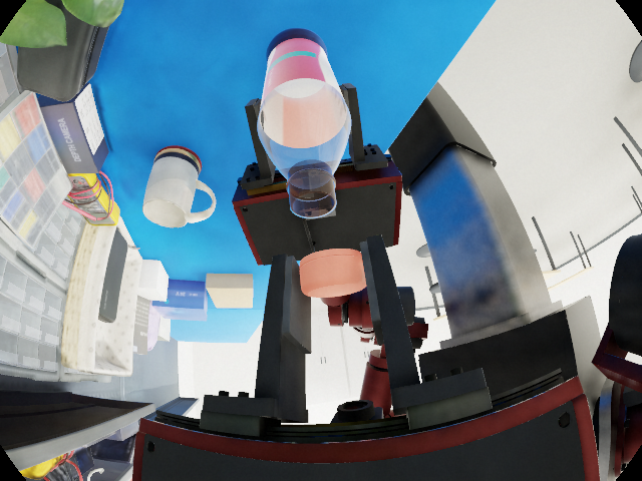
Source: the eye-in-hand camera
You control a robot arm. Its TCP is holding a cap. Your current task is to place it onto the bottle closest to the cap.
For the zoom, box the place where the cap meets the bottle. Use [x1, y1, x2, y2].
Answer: [240, 120, 450, 330]
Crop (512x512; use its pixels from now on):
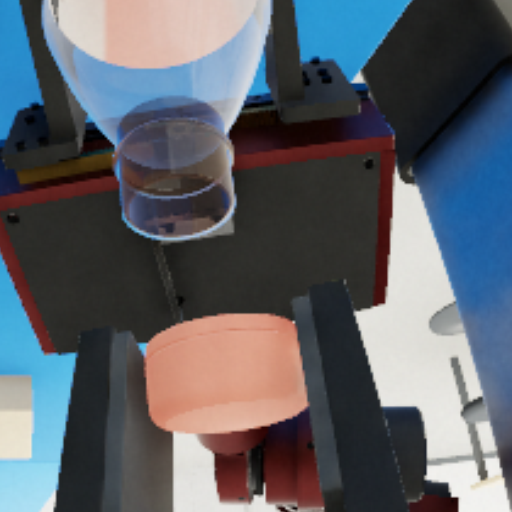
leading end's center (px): (222, 341)
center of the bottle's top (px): (179, 209)
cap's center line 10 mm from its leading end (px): (229, 392)
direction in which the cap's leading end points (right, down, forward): [-0.11, -0.91, 0.40]
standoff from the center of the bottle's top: 34.5 mm
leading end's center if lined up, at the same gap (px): (197, 353)
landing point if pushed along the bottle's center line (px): (201, 194)
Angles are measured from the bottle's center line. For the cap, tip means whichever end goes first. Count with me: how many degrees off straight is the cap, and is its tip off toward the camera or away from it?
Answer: 4 degrees, toward the camera.
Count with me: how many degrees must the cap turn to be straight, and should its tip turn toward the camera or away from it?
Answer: 4 degrees, away from the camera.
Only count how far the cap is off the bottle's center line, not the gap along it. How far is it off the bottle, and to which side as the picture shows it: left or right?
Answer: 5.2 mm to the right
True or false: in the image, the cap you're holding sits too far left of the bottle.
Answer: False
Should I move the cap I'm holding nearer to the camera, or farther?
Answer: I should move it farther.
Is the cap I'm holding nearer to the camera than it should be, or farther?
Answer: It's nearer than it should be.
